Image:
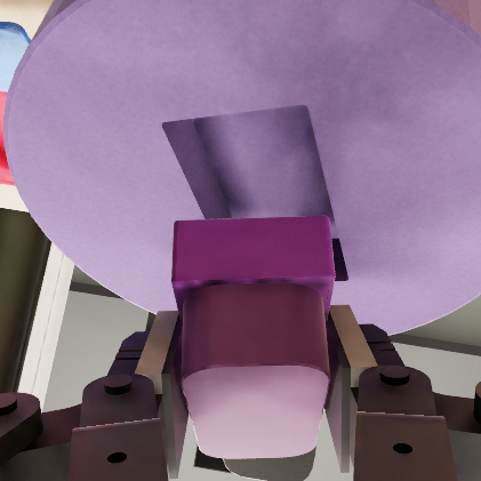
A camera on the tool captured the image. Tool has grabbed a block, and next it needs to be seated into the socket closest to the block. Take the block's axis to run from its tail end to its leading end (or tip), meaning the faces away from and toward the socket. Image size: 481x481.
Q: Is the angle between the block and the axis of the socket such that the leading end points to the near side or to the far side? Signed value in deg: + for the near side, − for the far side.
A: 5
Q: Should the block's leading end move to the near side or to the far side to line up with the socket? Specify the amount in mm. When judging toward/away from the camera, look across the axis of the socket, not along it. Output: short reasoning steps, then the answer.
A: Leading end at [252, 292], socket at [264, 210]
Gap along the axis ≈ 30.2 mm
Pushed straight in, it lands at [267, 200]
Its miss has a component of 9.6 px to the near side
Scale that way ≈ 2.49 px/mm
Offset = 9.6 / 2.49 = 3.9 mm
=> 3.9 mm to the far side
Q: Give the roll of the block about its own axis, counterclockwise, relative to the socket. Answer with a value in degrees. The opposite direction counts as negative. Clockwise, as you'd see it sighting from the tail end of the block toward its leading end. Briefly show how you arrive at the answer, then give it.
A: Across its leading end, its midline runs from [187, 294] to [318, 290]
Matched to the socket, that would run from [190, 301] to [317, 282]
So it's rolled about 14° clockwise
=> -14
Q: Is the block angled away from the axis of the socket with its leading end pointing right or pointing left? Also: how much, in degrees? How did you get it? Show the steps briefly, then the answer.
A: Leading end at [252, 292]
30 mm back along its center line: [256, 411]
If it were straight, that would be at [234, 405]
The difference has a component of 23.0 px right
At about 4.59 px/mm, that's 23.0 / 4.59 = 5.0 mm
Its tail end leans asin(5.0 / 30) = 10° that way, so its leading end points left
=> 10 deg left
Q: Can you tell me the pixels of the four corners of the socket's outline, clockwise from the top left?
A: [160, 122], [307, 104], [349, 280], [235, 285]
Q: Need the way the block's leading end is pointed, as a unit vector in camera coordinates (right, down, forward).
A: [-0.02, -0.86, 0.51]
